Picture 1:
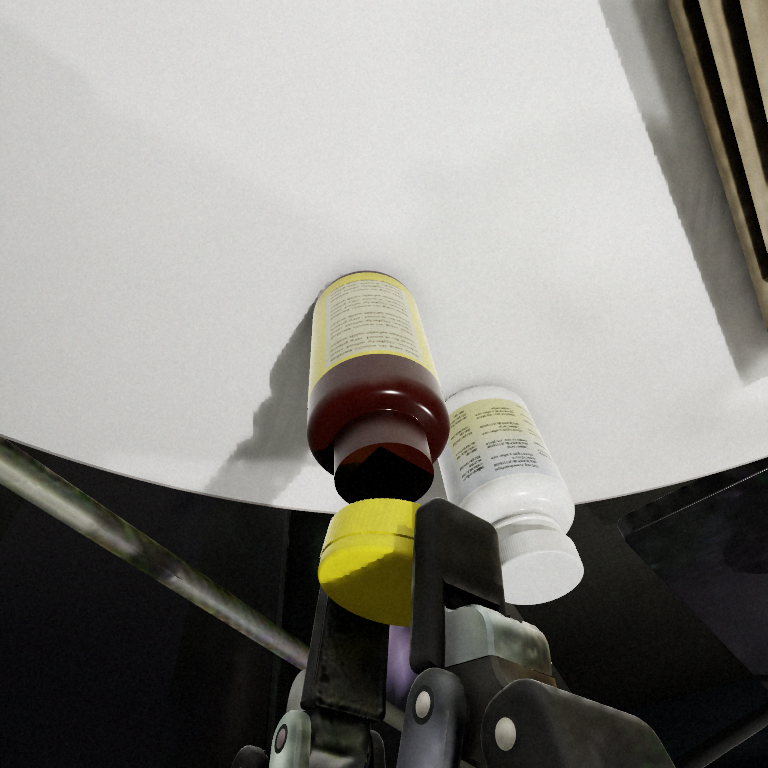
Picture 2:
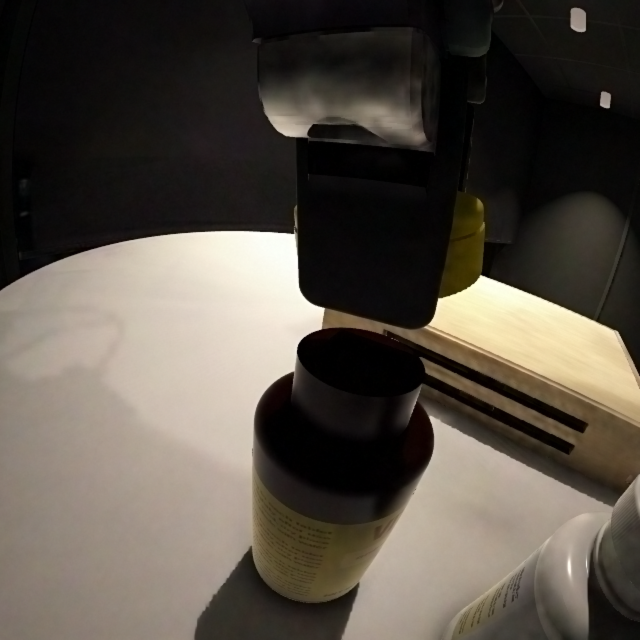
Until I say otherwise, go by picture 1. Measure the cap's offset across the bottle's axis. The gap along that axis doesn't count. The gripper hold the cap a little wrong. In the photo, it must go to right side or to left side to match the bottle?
Left side
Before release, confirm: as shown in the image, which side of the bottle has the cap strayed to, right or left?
Right
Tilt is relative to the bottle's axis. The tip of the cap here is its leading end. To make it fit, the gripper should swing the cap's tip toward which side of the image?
Left
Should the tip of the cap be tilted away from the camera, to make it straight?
Yes
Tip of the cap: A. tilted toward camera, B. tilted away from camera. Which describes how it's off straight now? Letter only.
A
